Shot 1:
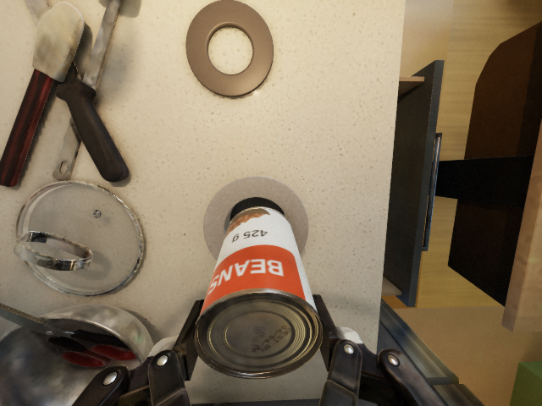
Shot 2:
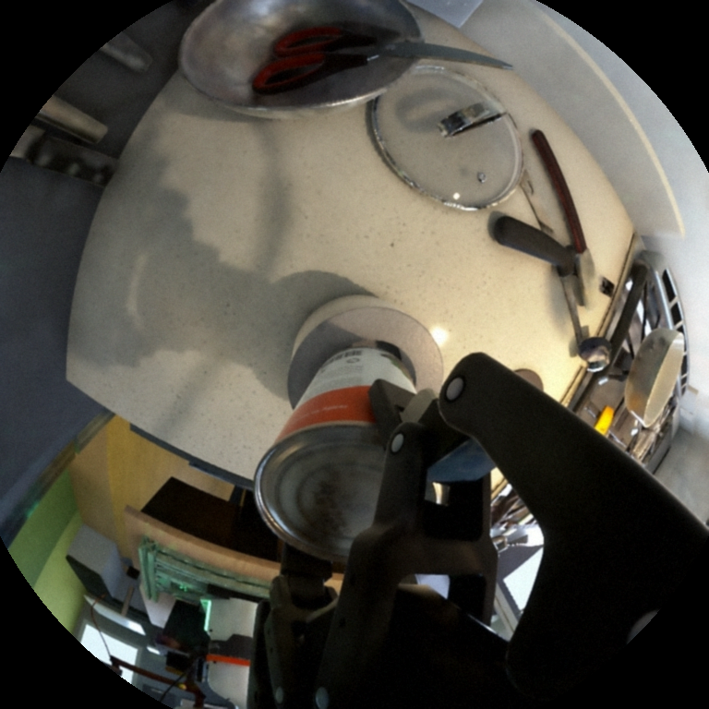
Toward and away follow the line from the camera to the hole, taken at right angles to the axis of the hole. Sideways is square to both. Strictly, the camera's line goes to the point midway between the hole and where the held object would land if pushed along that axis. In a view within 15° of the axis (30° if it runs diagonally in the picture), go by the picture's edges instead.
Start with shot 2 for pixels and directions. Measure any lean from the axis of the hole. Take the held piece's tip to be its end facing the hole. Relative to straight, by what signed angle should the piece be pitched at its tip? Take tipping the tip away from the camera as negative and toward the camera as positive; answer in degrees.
+10°

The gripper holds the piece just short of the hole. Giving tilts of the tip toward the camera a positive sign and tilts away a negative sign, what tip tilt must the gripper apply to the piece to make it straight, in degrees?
+10°

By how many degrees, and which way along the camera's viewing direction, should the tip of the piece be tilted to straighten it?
10° toward the camera

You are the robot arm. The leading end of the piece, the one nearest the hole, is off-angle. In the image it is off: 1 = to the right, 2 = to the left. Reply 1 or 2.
1

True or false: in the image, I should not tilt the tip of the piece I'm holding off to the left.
False

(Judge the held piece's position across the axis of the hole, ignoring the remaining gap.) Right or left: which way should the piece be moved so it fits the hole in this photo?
right
